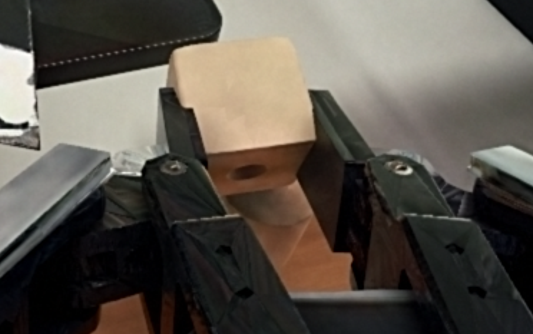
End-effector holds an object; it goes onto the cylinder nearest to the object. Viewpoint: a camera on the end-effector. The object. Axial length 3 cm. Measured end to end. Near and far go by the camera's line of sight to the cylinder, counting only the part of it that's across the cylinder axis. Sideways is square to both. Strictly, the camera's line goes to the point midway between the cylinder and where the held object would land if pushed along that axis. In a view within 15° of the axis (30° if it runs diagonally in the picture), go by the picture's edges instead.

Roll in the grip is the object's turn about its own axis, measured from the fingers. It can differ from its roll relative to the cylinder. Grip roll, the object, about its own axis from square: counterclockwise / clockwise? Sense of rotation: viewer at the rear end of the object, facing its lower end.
counterclockwise

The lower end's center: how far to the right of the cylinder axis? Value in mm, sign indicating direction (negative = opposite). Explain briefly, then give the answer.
Lower end at (226, 143), cylinder at (269, 176)
Gap along the axis ≈ 6.5 mm
Pushed straight on, it lands at (222, 157)
Its miss has a component of 50.4 px left
Scale that way ≈ 3.78 px/mm
Offset = 50.4 / 3.78 = 13.3 mm
Answer: -13.3

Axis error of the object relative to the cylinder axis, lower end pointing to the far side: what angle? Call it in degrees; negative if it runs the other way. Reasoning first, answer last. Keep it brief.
If it were straight, the object would be seen about 38° from end-on
It's seen about 25° from end-on
Its rear end leans 38 - 25 = 13° to the near side, so its lower end points to the far side
Answer: 13

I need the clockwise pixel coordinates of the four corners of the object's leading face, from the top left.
(163, 102), (269, 90), (294, 186), (179, 201)

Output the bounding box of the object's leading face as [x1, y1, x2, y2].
[163, 90, 294, 201]

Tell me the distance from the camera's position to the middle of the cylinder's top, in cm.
19.1 cm

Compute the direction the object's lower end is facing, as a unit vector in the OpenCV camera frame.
[-0.06, 0.53, 0.85]

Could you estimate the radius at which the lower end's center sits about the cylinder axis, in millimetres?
13.3
